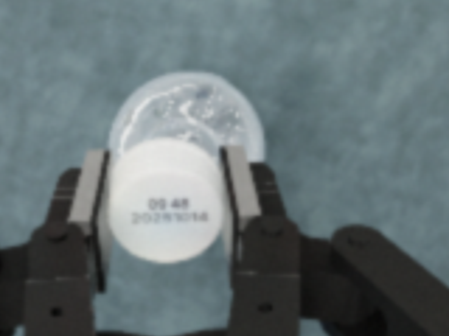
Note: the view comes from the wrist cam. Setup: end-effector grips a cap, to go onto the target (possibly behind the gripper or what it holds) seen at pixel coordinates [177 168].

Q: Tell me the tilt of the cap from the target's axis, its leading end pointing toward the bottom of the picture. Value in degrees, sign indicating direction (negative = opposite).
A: -21

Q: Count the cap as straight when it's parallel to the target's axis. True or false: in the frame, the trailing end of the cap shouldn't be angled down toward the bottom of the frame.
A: True

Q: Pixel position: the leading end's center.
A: (166,188)

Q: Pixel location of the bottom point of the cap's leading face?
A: (165,233)

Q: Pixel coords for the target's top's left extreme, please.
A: (138,167)

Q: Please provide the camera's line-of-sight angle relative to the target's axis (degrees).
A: 10

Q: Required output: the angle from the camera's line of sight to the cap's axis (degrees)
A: 32

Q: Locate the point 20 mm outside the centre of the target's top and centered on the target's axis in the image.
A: (172,178)

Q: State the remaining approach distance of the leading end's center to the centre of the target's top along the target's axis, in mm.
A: Unclear when looking along the axis: probably 25 to 47 mm. A look from the side would settle it.

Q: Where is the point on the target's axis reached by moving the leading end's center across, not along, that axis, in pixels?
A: (168,187)

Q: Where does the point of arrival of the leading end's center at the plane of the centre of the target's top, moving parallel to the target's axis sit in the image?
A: (176,168)
